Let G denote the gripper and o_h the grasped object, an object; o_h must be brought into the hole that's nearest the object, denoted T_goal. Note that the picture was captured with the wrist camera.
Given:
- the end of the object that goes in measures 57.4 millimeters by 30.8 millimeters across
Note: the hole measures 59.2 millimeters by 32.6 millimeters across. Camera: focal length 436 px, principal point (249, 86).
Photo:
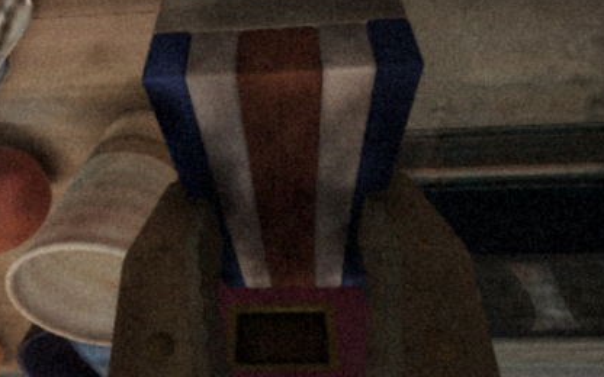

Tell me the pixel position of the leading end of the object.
(291, 250)

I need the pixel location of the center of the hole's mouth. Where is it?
(281, 334)

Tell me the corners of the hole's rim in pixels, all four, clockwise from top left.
(236, 308), (324, 307), (330, 363), (234, 364)

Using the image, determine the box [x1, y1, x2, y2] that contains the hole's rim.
[234, 307, 330, 364]

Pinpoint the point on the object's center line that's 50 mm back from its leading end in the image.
(287, 193)

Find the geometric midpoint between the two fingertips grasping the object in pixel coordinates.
(285, 164)

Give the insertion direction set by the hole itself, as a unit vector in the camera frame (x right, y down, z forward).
[0.10, 0.68, 0.73]

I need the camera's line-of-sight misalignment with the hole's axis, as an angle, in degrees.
13.6°

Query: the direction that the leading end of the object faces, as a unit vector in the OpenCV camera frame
[0.09, 0.68, 0.73]

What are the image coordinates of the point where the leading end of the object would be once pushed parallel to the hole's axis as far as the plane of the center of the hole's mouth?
(297, 331)

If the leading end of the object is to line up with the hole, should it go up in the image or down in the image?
down

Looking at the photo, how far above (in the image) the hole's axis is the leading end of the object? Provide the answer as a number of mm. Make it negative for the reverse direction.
1.5
